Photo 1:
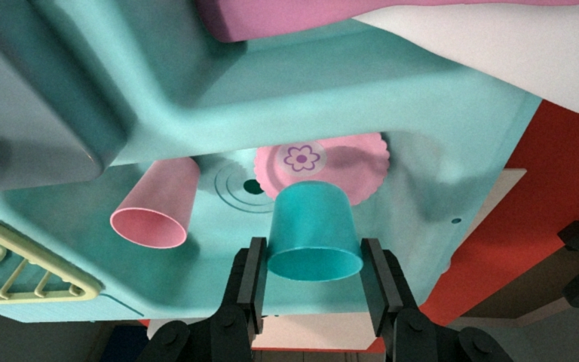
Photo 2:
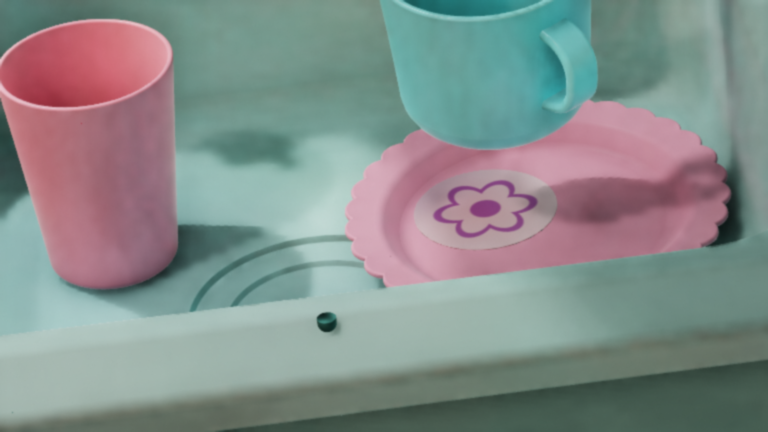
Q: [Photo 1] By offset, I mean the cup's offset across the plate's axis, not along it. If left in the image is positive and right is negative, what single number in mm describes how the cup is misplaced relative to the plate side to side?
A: +5 mm
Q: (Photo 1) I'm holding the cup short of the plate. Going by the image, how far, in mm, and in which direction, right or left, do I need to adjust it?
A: 5 mm, right
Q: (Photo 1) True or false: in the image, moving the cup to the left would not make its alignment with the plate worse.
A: False
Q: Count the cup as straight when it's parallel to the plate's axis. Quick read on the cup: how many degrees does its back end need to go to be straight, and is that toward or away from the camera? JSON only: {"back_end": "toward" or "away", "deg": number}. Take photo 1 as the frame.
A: {"back_end": "toward", "deg": 6.5}
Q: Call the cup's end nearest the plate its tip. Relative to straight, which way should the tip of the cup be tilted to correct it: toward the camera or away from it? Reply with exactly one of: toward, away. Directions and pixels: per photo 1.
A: away
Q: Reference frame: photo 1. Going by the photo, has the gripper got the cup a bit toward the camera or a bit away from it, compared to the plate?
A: A bit toward the camera, 4 mm.
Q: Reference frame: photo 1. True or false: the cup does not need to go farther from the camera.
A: False
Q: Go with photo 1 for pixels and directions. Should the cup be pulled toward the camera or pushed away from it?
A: pushed
